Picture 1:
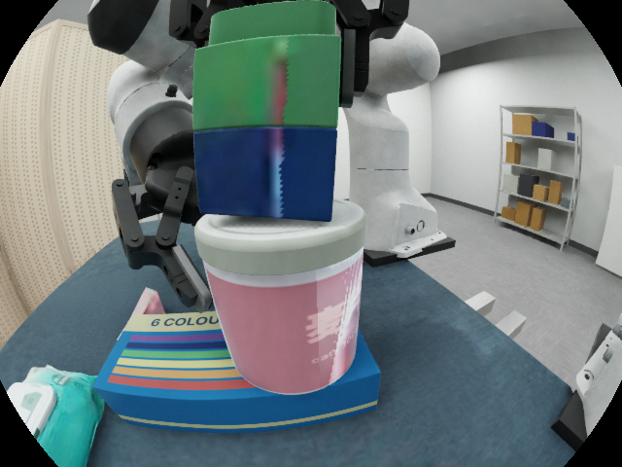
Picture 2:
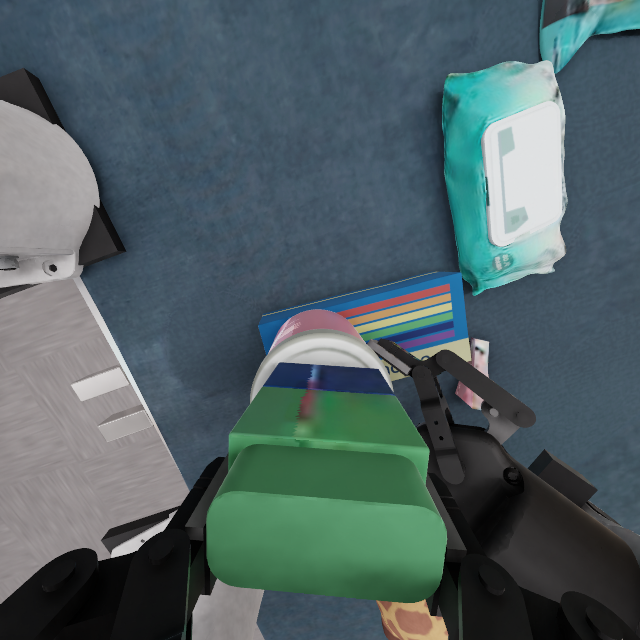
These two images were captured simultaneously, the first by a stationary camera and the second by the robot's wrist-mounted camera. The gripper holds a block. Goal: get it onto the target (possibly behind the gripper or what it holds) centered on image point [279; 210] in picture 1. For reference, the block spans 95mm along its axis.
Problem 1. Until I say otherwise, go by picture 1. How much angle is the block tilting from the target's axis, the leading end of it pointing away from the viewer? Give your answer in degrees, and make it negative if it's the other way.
6
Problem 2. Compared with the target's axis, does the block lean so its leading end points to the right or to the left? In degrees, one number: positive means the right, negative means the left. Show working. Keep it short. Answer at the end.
Leading end at (276, 198)
50 mm back along its center line: (277, 105)
If it were straight, that would be at (271, 106)
The difference has a component of 5.8 px to the right
At about 1.94 px/mm, that's 5.8 / 1.94 = 3.0 mm
Its back end leans asin(3.0 / 50) = 3° that way, so its leading end points to the left
So: -3
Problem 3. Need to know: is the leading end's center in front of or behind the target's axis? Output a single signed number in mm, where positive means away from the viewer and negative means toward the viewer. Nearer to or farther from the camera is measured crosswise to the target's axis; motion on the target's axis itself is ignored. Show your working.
Picture 1: leading end at (276, 198), target at (279, 210)
Picture 2: leading end at (325, 412), target at (323, 405)
Let g be the gap along the axis, d the offset away from picture 1's camera, and s the offset to the right in picture 1
s ≈ -1.1 mm
In picture 1 it looks 6.8 mm out along the axis: 0.97 g + 0.23 d = 6.8
In picture 2 it looks 4.2 mm out along the axis: 0.52 g + 0.85 d + 0.08 s = 4.2
Solving: g = 6.8 mm, d = 0.9 mm
So: 0.9
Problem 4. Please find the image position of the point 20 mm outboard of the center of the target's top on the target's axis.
(276, 174)
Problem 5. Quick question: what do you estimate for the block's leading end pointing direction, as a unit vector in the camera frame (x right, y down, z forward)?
[-0.04, 0.91, 0.42]
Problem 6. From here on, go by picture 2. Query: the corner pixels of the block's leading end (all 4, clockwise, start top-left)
(278, 361), (379, 368), (370, 461), (275, 454)
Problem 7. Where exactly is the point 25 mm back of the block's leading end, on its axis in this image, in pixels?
(324, 436)
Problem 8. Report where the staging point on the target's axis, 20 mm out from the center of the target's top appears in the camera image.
(325, 424)
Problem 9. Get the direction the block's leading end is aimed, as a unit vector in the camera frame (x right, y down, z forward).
[0.04, -0.12, 0.99]
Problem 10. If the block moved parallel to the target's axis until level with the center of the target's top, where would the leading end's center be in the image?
(324, 406)
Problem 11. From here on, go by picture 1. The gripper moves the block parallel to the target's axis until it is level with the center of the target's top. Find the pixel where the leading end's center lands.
(277, 210)
